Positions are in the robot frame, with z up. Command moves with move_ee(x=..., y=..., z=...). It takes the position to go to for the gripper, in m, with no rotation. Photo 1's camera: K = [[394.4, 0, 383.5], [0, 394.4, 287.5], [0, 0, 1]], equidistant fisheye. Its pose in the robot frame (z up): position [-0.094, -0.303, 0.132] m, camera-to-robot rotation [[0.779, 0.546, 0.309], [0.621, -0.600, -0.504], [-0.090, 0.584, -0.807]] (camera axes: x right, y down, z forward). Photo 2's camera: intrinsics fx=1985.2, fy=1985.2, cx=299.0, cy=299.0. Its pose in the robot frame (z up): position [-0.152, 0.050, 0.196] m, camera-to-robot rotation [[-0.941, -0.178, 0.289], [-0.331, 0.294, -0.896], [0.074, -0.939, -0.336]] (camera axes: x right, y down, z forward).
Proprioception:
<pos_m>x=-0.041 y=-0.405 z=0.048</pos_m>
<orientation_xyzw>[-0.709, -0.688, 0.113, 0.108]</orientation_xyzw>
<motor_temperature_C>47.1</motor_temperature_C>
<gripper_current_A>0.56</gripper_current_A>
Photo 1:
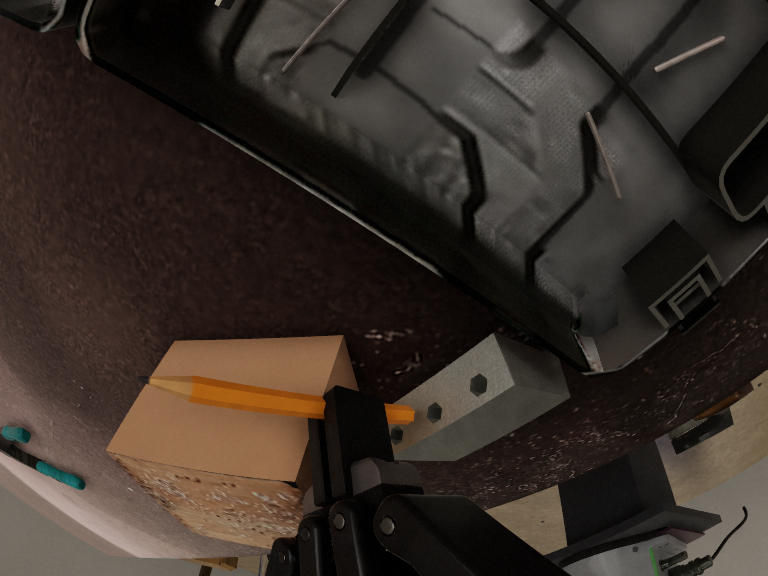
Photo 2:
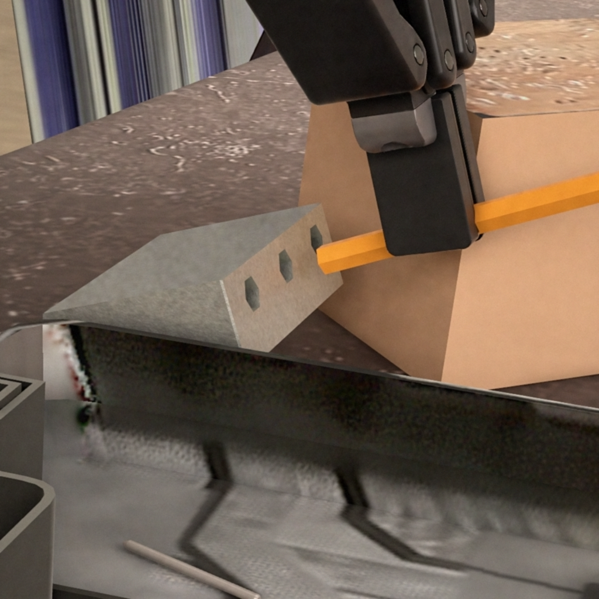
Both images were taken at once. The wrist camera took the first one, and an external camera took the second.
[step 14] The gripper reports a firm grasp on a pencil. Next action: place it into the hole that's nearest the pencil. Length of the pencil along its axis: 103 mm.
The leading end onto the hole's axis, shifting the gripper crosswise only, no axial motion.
move_ee(x=-0.040, y=-0.397, z=0.050)
